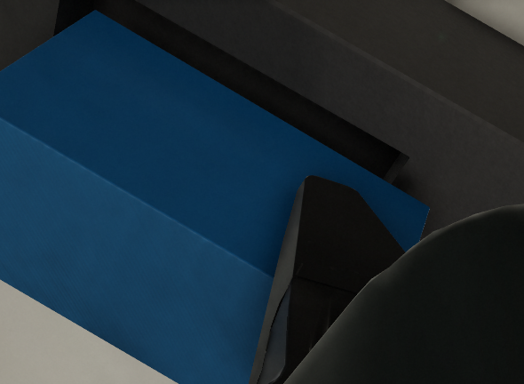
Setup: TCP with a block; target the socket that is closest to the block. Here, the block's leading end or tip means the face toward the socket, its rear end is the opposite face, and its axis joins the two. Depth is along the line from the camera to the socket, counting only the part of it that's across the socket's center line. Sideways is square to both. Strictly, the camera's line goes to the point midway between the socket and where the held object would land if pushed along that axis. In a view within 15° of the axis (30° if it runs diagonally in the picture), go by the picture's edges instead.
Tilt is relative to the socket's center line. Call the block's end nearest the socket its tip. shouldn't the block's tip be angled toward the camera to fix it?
yes

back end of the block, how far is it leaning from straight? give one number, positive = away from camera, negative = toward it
-3°

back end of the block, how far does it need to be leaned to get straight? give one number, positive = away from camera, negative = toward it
+3°

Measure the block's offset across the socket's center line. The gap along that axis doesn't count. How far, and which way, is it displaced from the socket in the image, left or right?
10 mm right

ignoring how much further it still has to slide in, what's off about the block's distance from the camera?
it's too far
